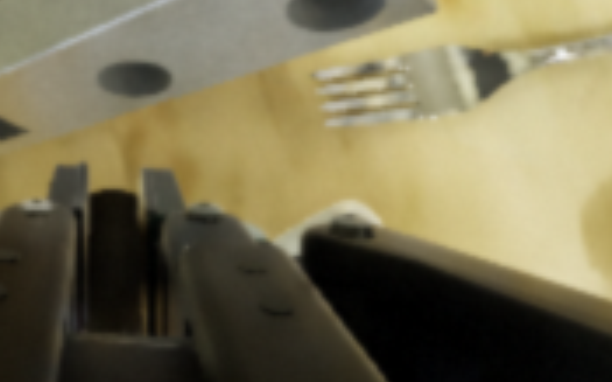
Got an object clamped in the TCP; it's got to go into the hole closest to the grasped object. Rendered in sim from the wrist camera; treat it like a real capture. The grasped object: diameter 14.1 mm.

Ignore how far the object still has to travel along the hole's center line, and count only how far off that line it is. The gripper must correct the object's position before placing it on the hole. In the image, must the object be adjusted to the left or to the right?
To the right
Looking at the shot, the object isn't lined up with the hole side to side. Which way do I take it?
Right
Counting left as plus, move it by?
-4.2 mm
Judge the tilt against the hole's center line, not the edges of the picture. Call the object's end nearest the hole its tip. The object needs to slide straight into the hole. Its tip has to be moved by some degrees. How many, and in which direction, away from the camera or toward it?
12 degrees, toward the camera.
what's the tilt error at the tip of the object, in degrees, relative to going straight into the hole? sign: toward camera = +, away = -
-12°
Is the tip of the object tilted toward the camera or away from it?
away
